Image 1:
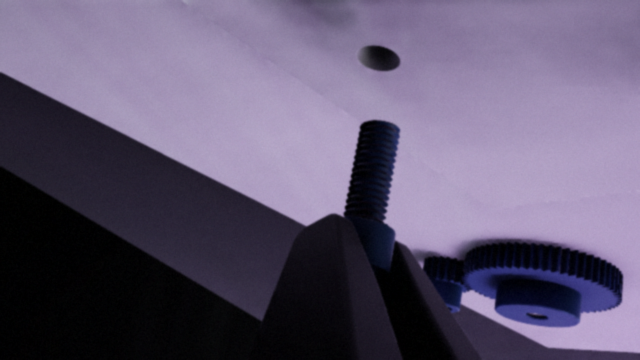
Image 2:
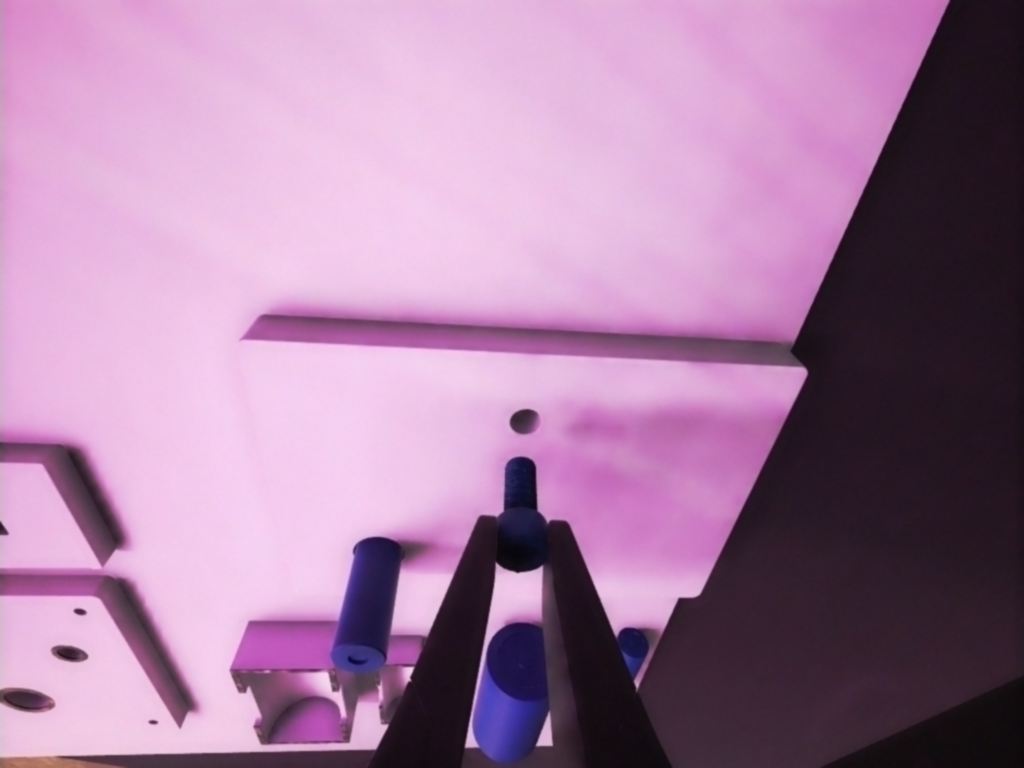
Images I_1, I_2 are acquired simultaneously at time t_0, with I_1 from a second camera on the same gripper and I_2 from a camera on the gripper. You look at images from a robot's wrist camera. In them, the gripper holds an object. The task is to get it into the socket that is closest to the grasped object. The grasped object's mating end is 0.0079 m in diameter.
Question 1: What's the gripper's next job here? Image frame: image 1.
Swing the object's back end 4° toward the viewer, pivoting on its leading end. Shift the object 0.0034 m to the left. Then push it straight in.
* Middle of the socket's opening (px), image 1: [378, 59]
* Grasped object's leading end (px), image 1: [380, 128]
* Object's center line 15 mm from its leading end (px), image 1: [367, 201]
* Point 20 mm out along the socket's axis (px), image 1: [358, 146]
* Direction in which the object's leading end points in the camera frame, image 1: [0.19, -0.93, 0.31]
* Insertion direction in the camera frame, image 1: [0.22, -0.90, 0.37]
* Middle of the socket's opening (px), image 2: [525, 422]
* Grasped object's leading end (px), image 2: [520, 466]
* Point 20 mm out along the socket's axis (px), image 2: [531, 472]
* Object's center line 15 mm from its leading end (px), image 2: [520, 509]
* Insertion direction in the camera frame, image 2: [-0.05, -0.56, 0.83]
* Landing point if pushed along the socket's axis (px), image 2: [516, 428]
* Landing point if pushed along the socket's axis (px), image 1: [394, 61]
